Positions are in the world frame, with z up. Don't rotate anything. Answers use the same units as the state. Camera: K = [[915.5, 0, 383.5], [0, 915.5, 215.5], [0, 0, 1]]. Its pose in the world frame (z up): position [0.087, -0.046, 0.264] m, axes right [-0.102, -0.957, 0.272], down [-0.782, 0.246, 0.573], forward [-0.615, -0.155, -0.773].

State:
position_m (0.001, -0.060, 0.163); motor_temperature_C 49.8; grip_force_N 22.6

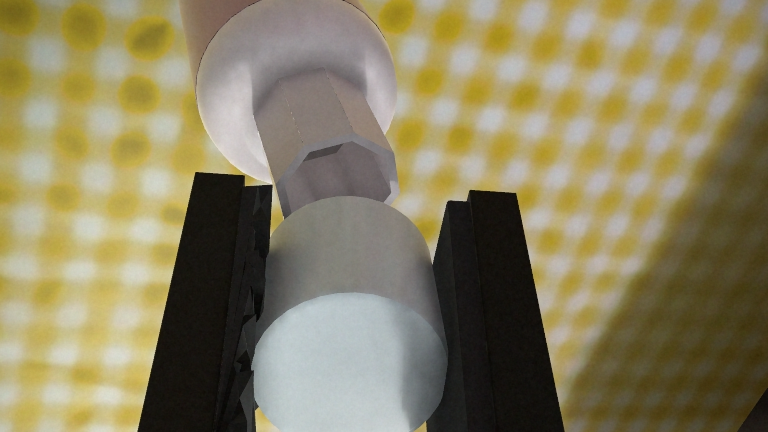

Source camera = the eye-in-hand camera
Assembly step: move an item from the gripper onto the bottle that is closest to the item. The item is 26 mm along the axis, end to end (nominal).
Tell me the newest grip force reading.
22.6 N
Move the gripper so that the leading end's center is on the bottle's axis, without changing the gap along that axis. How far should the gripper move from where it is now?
(0.006, -0.003, 0.000)
